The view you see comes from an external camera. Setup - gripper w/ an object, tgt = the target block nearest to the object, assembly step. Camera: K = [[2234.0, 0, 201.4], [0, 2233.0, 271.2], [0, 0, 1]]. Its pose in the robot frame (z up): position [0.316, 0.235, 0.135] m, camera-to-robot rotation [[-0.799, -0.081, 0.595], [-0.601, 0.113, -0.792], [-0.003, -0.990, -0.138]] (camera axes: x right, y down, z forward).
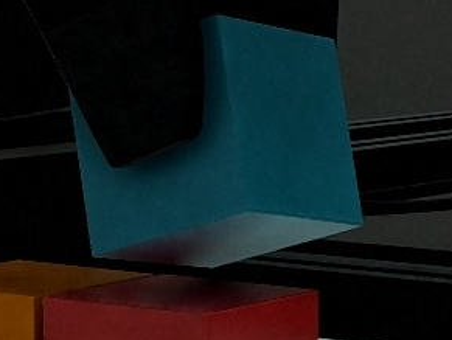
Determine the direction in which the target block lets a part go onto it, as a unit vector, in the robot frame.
[0.00, 0.00, -1.00]

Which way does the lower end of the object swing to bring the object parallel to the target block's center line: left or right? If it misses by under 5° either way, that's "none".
Left

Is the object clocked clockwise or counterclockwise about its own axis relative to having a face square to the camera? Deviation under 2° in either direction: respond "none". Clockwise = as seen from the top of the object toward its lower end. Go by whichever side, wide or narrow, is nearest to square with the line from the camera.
Clockwise

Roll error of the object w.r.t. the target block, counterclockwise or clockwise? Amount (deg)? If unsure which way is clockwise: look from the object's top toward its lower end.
0°

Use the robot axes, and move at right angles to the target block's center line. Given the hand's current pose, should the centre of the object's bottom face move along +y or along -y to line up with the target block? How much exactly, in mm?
+y, 7 mm

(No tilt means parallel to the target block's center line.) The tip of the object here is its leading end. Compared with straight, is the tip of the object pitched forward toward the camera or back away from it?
The tip is pitched forward toward the camera.

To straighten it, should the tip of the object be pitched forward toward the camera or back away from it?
The tip should be pitched back away from the camera.

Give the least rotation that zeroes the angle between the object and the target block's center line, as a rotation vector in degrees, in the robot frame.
[-9, -17, 0]

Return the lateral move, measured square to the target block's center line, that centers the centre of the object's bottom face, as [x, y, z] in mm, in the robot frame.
[6.5, 7.1, 0.0]

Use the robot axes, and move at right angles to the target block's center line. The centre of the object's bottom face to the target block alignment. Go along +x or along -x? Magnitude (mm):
+x, 7 mm

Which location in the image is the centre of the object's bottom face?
(228, 241)

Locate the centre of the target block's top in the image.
(182, 292)

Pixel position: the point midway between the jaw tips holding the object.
(230, 166)

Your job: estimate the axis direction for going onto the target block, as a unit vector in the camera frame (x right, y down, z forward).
[0.00, 0.99, 0.14]

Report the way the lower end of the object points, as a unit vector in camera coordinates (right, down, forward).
[0.14, 0.97, -0.17]

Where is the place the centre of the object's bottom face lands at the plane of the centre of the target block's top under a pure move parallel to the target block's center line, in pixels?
(229, 291)

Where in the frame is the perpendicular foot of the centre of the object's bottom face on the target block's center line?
(182, 242)

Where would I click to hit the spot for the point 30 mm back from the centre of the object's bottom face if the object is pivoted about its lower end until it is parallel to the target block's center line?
(228, 92)

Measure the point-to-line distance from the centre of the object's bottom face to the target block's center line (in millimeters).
10 mm

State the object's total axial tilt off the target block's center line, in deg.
20°
